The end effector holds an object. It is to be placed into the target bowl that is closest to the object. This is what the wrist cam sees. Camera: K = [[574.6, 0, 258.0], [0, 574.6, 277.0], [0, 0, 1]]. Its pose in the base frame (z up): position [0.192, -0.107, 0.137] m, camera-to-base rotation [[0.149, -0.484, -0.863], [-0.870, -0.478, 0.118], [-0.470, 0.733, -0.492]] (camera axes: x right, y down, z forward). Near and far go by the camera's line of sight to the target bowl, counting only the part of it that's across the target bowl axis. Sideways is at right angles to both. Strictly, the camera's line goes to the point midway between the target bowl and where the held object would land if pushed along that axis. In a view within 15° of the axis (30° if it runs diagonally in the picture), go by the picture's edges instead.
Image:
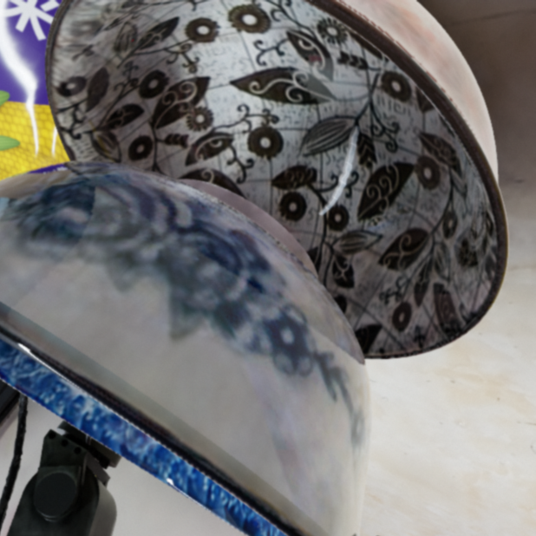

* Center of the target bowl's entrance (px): (251, 209)
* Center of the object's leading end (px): (237, 245)
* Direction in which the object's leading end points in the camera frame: [0.50, -0.77, 0.40]
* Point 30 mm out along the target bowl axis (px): (185, 303)
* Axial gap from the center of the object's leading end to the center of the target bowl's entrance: 4.1 mm
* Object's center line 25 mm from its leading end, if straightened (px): (184, 321)
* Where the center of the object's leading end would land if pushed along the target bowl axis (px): (244, 234)
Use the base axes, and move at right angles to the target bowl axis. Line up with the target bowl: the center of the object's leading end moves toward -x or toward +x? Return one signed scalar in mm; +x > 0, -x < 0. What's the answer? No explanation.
+11.1
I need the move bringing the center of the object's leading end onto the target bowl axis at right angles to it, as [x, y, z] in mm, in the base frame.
[11.1, -0.1, 0.0]
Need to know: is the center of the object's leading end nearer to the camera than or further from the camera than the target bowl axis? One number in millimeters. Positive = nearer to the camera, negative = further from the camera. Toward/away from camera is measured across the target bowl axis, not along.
-10.8
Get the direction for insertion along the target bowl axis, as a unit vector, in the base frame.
[0.00, 0.00, -1.00]
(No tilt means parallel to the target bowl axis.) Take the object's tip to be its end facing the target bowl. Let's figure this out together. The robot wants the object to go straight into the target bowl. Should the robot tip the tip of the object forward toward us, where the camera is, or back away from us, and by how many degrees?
Back away from us, 6 degrees.
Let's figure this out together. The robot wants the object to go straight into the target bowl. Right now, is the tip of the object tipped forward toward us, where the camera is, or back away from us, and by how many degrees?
Forward toward us, 6 degrees.
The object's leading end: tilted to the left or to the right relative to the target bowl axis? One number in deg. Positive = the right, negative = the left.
0
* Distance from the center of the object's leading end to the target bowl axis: 11.1 mm
